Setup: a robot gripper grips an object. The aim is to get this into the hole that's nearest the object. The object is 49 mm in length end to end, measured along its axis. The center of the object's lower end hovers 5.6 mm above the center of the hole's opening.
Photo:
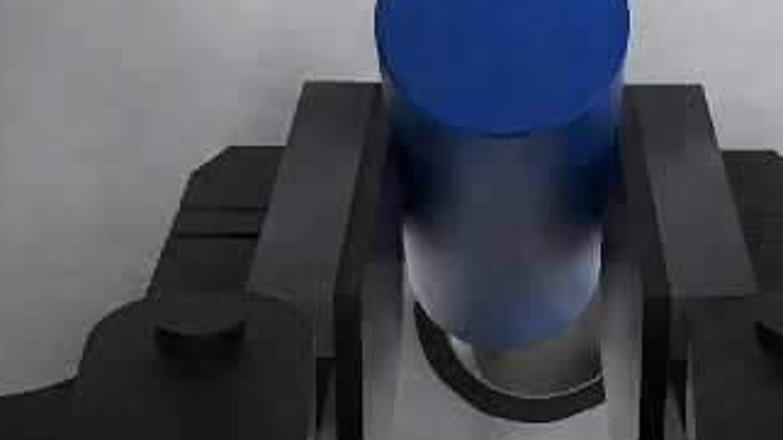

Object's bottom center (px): [503, 258]
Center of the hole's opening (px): [542, 298]
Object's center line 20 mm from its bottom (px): [503, 176]
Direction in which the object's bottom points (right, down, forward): [-0.03, 0.38, 0.93]
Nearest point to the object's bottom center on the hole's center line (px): [527, 278]
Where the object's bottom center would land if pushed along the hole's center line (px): [519, 279]

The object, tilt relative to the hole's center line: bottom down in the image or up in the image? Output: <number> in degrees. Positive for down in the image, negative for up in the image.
-1

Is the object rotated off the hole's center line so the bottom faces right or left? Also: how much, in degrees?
13 degrees left

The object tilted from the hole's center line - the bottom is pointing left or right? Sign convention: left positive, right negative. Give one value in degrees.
13

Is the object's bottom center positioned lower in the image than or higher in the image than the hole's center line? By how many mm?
2 mm higher

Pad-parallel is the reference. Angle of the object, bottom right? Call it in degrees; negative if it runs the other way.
0

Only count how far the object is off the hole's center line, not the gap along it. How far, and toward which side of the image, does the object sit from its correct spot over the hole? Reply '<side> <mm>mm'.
left 2mm

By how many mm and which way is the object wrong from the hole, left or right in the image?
2 mm left
